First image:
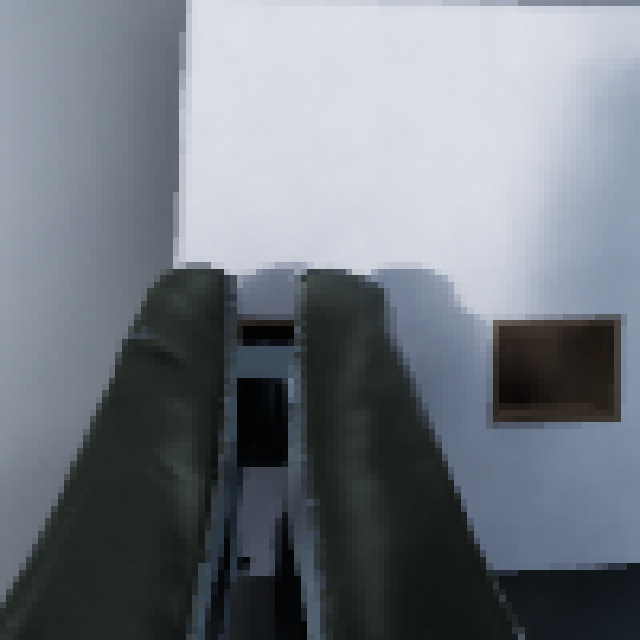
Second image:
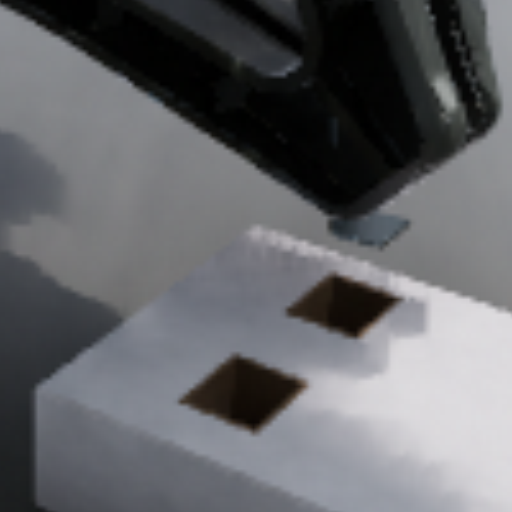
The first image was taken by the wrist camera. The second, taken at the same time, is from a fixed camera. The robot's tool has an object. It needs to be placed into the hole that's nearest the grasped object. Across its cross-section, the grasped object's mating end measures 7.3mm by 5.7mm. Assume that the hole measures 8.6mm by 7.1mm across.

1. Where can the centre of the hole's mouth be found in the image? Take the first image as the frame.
(300, 372)
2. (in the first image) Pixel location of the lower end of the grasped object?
(261, 380)
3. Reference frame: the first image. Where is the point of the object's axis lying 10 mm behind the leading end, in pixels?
(261, 413)
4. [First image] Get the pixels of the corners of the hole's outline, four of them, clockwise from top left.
(241, 323), (362, 325), (359, 420), (238, 419)
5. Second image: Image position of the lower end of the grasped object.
(370, 231)
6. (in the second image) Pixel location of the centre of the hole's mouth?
(344, 305)
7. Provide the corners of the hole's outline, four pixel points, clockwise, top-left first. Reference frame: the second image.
(290, 311), (333, 275), (397, 298), (356, 336)
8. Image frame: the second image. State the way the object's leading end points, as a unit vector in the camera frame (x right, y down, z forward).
[-0.01, 0.83, 0.56]
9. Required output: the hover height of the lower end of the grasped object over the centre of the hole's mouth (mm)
6.5
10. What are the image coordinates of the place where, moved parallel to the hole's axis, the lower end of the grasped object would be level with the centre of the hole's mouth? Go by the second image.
(360, 291)
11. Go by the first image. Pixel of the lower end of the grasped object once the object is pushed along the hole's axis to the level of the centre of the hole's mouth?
(253, 371)
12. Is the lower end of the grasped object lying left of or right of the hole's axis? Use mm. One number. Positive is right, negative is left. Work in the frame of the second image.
1.3
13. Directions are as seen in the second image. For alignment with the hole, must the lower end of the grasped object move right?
No
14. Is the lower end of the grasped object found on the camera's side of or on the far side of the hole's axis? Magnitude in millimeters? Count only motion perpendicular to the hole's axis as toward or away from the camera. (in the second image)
3.1 mm to the far side
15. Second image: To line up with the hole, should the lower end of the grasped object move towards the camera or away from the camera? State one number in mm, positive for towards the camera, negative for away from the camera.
3.1
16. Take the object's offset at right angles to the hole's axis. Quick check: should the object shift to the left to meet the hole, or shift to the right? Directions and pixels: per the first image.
It should shift to the right.
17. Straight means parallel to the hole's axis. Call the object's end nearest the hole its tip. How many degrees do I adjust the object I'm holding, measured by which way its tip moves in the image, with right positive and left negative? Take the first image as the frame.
-5°
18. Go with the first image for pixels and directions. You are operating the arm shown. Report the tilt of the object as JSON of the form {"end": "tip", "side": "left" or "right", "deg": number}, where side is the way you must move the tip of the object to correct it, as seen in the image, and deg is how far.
{"end": "tip", "side": "left", "deg": 5}
